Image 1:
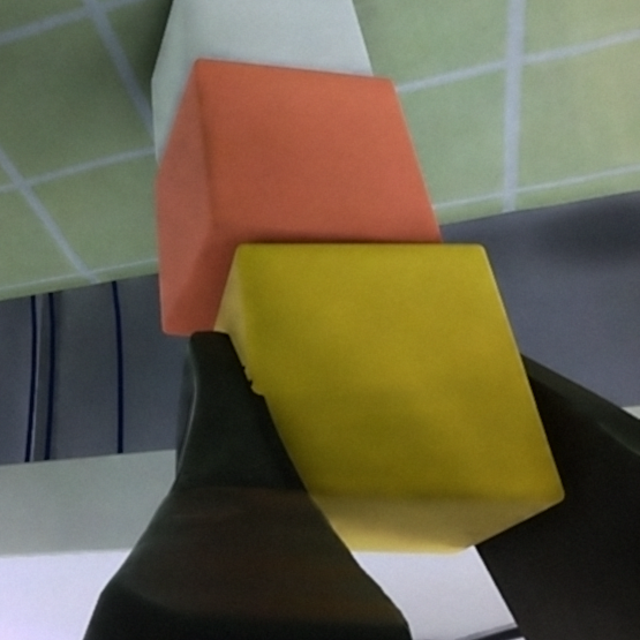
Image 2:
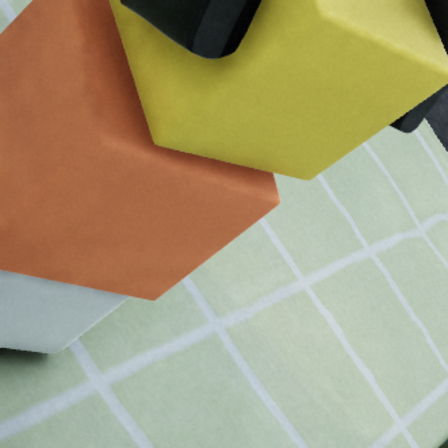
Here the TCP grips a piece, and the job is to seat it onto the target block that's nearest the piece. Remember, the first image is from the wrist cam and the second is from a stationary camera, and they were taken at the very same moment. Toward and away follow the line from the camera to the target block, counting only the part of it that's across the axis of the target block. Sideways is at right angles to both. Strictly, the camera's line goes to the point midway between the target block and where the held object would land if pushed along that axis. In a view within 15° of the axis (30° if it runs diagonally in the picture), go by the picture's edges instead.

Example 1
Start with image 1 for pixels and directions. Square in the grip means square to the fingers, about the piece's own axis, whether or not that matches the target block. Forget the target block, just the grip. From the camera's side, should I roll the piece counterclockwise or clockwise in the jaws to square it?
clockwise
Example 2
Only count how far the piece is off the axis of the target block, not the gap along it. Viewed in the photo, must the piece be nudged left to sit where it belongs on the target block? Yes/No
Yes
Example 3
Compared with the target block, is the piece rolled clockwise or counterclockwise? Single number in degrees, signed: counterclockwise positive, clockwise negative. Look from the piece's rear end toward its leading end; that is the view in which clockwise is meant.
8
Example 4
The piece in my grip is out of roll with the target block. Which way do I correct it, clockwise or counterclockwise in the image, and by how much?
Clockwise, by 8°.
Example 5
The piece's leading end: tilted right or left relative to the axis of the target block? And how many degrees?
0°
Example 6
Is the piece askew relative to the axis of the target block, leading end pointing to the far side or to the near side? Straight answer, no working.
near side
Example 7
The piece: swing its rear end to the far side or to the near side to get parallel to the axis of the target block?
near side
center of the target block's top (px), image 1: (290, 296)
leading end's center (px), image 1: (330, 296)
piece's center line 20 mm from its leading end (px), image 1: (353, 419)
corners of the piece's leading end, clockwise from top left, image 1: (236, 240), (485, 241), (406, 341), (209, 340)
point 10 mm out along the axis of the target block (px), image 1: (298, 352)
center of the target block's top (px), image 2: (181, 87)
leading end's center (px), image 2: (209, 81)
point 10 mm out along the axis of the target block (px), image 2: (220, 51)
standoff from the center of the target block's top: 1.2 mm
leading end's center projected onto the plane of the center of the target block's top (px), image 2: (204, 85)
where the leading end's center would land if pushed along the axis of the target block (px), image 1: (329, 290)
